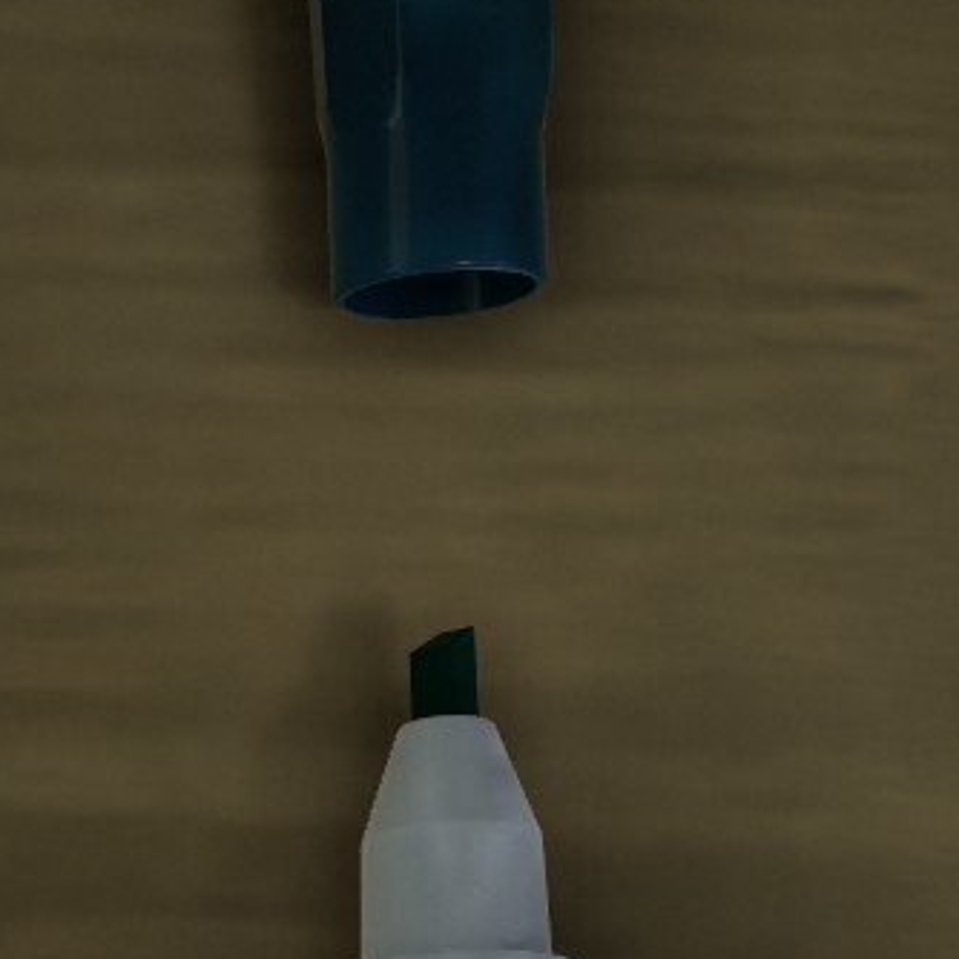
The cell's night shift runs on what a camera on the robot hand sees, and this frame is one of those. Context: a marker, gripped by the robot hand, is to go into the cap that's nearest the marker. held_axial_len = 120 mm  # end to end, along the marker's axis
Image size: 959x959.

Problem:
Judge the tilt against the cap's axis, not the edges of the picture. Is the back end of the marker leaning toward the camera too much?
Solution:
Yes

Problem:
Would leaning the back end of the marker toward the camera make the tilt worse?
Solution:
Yes

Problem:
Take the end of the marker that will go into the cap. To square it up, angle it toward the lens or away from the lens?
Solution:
Toward the lens

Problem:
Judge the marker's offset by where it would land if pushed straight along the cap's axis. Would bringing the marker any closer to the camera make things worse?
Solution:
Yes

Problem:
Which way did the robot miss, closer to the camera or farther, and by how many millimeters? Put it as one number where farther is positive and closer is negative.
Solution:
-1.6 mm

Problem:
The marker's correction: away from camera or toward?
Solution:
Away from the camera.
